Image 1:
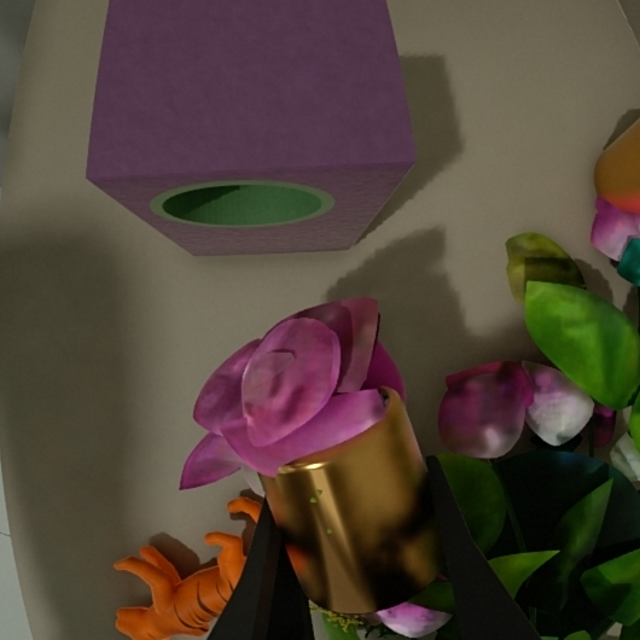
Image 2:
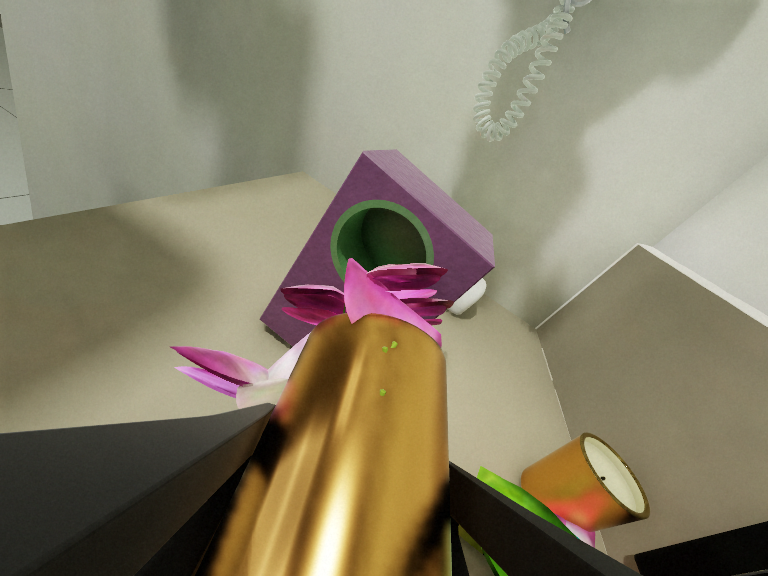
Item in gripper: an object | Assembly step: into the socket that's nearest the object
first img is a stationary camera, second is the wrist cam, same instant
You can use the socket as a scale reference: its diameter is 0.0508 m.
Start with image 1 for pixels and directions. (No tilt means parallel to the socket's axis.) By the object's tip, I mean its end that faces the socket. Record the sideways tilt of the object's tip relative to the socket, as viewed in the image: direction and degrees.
Left, 17.4°
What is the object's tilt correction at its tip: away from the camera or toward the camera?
The tip needs 11.5° away from the camera.
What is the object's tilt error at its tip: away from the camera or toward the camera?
The tip is off by 11.5° toward the camera.
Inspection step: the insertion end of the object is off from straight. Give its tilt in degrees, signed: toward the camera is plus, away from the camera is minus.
11.5°
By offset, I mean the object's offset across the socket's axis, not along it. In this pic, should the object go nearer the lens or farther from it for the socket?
Farther
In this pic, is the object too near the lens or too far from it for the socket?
Too near
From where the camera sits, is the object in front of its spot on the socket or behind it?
in front
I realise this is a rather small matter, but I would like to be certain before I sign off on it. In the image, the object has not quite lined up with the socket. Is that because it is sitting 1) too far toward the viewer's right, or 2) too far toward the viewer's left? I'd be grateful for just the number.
1
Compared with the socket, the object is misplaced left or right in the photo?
Right
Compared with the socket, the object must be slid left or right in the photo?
Left
